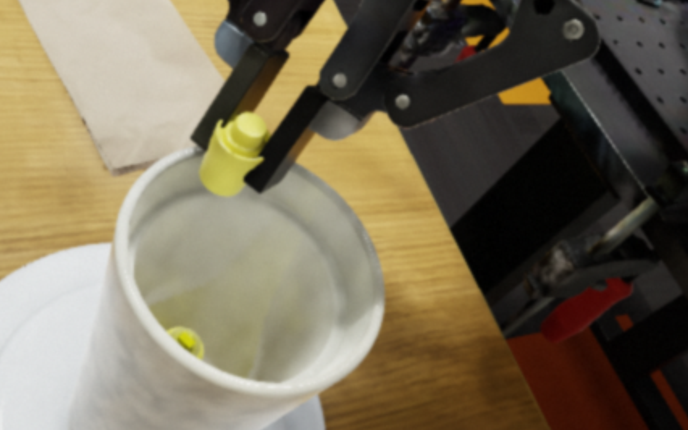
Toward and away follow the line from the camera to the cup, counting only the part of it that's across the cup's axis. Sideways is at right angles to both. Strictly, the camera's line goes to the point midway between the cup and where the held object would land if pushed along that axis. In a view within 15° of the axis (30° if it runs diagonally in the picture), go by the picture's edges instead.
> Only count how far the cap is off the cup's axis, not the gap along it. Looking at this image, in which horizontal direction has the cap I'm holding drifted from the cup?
To the left.
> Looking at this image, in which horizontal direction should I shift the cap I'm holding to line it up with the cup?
To the right.
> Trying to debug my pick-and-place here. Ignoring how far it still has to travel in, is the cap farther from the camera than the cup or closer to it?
Farther
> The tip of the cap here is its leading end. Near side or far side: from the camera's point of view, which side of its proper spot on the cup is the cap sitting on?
Far side
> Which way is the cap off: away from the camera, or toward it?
away
